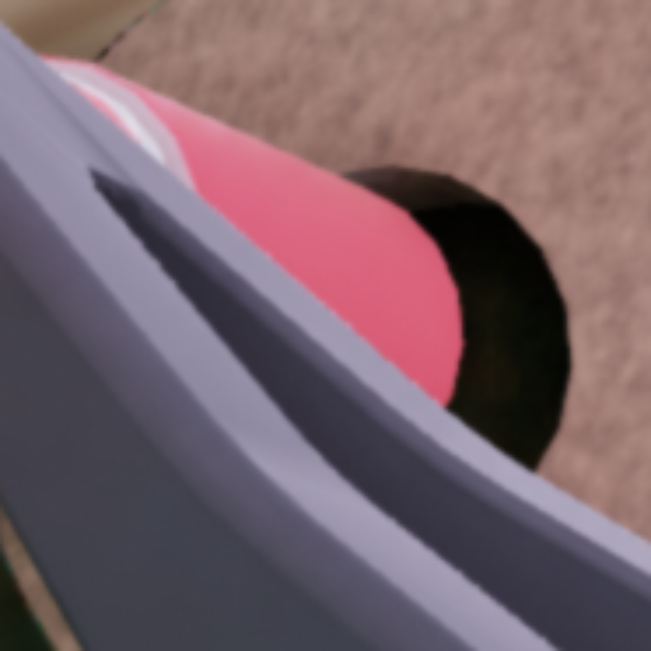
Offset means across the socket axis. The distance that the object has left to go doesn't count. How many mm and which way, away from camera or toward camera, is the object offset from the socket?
3.7 mm away from the camera.
